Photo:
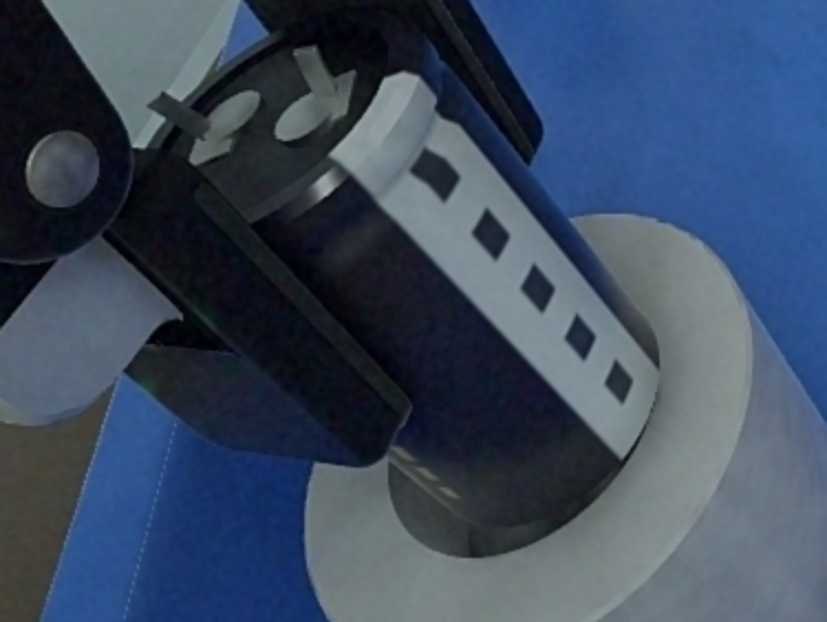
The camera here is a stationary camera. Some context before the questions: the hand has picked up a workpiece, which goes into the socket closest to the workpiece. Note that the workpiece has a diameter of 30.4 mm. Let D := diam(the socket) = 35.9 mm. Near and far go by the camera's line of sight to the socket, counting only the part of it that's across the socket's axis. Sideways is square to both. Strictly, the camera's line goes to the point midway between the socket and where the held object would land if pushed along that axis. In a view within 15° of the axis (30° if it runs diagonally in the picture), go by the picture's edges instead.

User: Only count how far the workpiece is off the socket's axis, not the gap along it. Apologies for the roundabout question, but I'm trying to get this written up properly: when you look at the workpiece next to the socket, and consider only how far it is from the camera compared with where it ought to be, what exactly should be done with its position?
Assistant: Move it farther from the camera

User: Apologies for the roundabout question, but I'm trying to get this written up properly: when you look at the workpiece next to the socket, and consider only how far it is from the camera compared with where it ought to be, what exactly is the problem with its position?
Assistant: It's too close to the camera

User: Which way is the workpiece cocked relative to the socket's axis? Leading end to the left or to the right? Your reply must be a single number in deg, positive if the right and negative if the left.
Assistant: 0.8

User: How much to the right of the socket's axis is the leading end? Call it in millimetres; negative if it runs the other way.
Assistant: 2.2
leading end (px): [546, 404]
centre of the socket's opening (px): [522, 407]
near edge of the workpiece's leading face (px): [615, 476]
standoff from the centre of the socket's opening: 0.6 mm
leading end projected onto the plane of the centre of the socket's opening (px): [549, 406]
